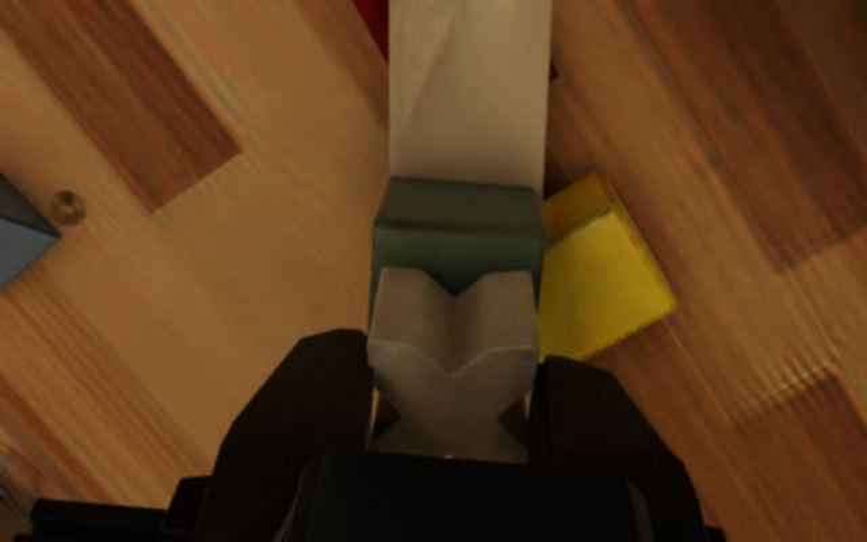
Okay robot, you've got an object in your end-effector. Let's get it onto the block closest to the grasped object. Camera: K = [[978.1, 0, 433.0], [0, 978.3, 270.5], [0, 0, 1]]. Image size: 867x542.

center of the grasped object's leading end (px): (454, 333)
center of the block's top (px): (453, 309)
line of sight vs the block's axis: 23°
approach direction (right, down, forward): [0.03, -0.35, 0.94]
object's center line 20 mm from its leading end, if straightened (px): (452, 388)
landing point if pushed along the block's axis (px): (454, 328)
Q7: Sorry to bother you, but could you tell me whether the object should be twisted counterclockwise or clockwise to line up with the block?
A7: Clockwise
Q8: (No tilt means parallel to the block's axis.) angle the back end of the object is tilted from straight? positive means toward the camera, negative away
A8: -6°
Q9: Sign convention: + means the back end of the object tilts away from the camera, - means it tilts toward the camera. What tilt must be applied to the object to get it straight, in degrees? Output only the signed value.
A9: -6
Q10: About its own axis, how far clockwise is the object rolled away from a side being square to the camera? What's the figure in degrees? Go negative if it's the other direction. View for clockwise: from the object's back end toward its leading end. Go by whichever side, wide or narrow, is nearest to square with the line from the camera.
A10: 0
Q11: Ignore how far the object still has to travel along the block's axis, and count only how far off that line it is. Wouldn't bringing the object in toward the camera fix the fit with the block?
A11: Yes
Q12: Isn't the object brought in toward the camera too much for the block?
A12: No
